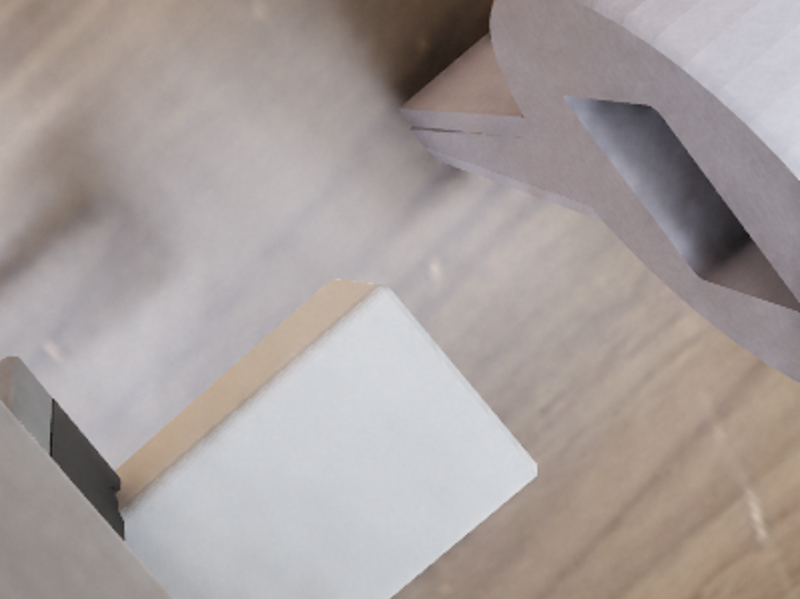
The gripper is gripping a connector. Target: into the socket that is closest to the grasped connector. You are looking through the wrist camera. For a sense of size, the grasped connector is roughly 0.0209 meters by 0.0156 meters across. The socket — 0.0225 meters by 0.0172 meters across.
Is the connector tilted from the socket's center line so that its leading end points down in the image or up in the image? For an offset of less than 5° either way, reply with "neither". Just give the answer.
neither
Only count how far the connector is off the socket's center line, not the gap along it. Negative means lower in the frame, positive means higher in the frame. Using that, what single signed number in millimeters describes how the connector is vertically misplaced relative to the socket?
+2.2 mm
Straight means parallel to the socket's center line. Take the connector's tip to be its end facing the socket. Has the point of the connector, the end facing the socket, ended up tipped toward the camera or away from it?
Away from it
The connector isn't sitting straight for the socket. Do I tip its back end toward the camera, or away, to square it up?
Away
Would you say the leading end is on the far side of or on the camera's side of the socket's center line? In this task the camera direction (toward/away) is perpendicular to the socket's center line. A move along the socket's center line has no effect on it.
Camera's side
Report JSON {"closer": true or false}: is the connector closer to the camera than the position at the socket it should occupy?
{"closer": true}
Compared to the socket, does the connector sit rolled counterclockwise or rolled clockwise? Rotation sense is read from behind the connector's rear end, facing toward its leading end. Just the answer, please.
Counterclockwise
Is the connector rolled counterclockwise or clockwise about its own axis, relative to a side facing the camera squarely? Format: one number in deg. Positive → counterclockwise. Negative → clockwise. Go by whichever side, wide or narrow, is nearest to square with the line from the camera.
-16.6
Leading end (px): x=435, y=366
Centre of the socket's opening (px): x=678, y=199
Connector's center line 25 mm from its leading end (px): x=218, y=555
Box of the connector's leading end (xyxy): [335, 272, 547, 471]
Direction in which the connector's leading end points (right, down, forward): [0.75, -0.66, -0.02]
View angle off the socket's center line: 73.4°
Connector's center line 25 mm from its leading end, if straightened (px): x=214, y=549
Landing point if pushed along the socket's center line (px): x=666, y=175
